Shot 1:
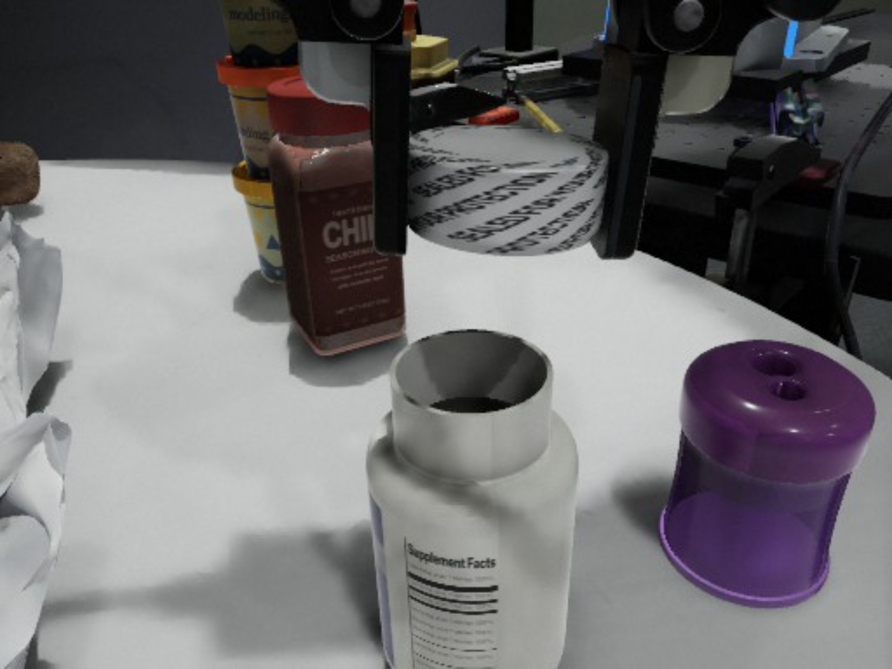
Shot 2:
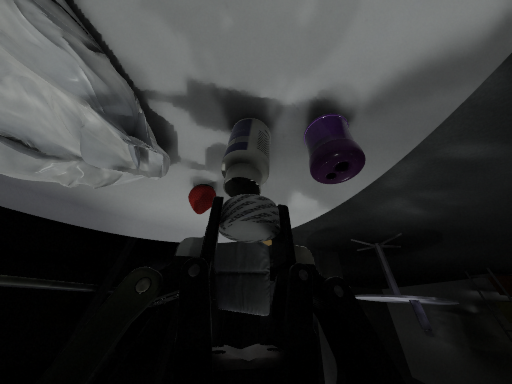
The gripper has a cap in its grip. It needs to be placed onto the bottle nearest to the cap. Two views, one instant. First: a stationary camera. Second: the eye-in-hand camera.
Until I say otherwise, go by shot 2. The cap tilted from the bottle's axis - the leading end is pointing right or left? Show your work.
Leading end at (250, 210)
10 mm back along its center line: (249, 223)
If it were straight, that would be at (248, 223)
The difference has a component of 1.0 px right
At about 1.5 px/mm, that's 1.0 / 1.5 = 0.7 mm
Its rear end leans asin(0.7 / 10) = 4° that way, so its leading end points left
So: left
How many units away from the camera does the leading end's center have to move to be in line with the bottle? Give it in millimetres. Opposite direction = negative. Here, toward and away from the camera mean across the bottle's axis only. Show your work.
Shot 2: leading end at (250, 210), bottle at (242, 190)
Shot 1: leading end at (500, 224), bottle at (471, 369)
Let g be the gap along the axis, d the offset away from shot 2's camera, and s the offset to the right in shot 2
s ≈ 8.5 mm
In shot 2 it looks 13.3 mm out along the axis: 0.8 g + 0.59 d - 0.02 s = 13.3
In shot 1 it looks 29.5 mm out along the axis: 0.85 g - 0.53 d + 0.09 s = 29.5
Solving: g = 26.0 mm, d = -12.5 mm
So: +12.5
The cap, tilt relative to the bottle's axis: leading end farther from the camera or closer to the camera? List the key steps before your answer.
If it were straight, the cap would be seen about 61° from end-on
It's seen about 58° from end-on
Its rear end leans 61 - 58 = 3° closer to the camera, so its leading end points farther from the camera
So: farther
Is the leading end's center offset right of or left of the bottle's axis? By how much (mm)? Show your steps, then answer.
Leading end at (250, 210), bottle at (242, 190)
Gap along the axis ≈ 26.1 mm
Pushed straight on, it lands at (253, 182)
Its miss has a component of 10.1 px right
Scale that way ≈ 1.19 px/mm
Offset = 10.1 / 1.19 = 8.5 mm
So: 8.5 mm right
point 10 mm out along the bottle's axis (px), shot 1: (470, 326)
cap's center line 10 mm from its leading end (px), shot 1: (504, 175)
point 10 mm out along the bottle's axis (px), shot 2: (240, 199)
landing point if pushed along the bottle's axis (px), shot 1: (499, 335)
